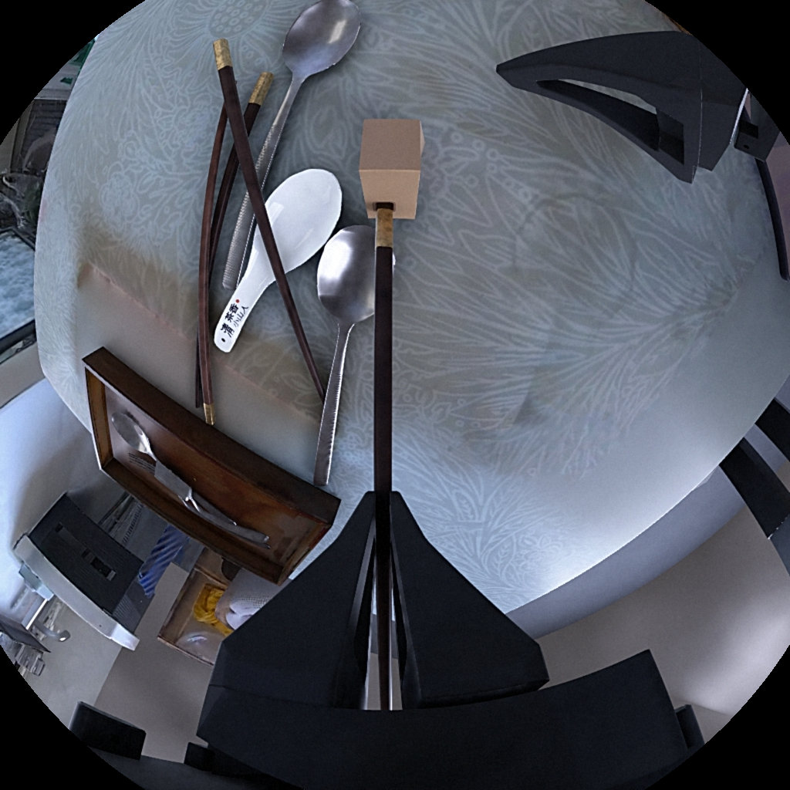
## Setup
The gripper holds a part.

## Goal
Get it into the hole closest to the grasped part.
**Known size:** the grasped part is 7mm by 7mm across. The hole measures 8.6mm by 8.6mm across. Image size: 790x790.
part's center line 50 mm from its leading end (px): (383, 311)

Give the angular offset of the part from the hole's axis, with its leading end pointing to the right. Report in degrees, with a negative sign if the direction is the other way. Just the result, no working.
-1

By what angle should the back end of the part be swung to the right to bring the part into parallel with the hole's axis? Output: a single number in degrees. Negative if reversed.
-1
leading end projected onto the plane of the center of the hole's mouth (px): (384, 207)

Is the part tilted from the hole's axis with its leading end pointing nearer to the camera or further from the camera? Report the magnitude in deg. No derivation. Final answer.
further, 13 degrees

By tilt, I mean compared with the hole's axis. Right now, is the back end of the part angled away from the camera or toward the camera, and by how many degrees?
Toward the camera, 13 degrees
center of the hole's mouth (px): (384, 206)

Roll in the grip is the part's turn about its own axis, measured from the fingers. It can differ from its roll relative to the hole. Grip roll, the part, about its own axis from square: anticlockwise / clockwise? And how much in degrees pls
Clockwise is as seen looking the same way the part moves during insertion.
Hard to tell from this view: probably between 19 degrees clockwise and 11 degrees anticlockwise. A closer look or another angle would help.

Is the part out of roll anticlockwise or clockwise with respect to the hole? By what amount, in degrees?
Unclear from this view: probably between 22 degrees clockwise and 8 degrees anticlockwise. I'd look again from closer, or from another side.
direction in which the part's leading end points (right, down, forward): [0.00, -0.99, 0.16]
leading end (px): (384, 212)

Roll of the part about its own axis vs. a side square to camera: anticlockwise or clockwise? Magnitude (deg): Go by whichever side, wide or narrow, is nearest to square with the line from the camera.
Unclear from this view: somewhere between 33 degrees clockwise and 3 degrees clockwise. A closer look or another angle would help.
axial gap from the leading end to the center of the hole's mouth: 2.7 mm
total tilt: 14 degrees
